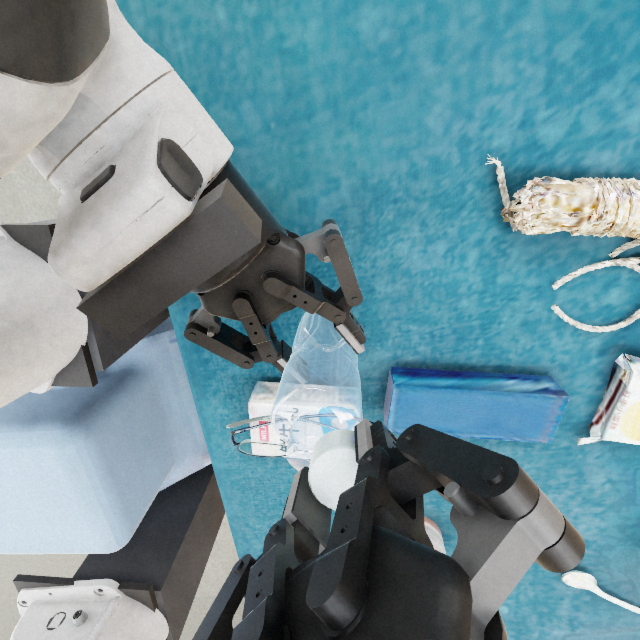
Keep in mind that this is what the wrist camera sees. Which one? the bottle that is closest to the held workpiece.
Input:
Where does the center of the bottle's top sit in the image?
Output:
(312, 457)
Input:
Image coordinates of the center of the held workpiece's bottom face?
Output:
(344, 460)
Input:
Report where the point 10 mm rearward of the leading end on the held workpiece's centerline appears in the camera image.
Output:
(344, 471)
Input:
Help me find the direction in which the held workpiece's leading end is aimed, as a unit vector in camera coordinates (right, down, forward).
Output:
[0.08, -0.16, 0.98]
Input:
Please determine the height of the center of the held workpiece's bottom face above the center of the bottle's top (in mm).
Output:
6
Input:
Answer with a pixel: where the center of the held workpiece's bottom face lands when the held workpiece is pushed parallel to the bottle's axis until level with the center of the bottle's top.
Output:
(344, 452)
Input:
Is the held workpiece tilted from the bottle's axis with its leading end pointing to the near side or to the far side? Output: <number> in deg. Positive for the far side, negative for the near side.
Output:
13
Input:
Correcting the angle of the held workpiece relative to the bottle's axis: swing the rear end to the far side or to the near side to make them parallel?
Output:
Far side
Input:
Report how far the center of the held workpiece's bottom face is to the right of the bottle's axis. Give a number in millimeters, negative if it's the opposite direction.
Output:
17
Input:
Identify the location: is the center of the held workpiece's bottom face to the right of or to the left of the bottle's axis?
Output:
Right
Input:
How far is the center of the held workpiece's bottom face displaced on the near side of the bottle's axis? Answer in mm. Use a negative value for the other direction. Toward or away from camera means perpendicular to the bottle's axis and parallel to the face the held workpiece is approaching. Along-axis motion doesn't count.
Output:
6
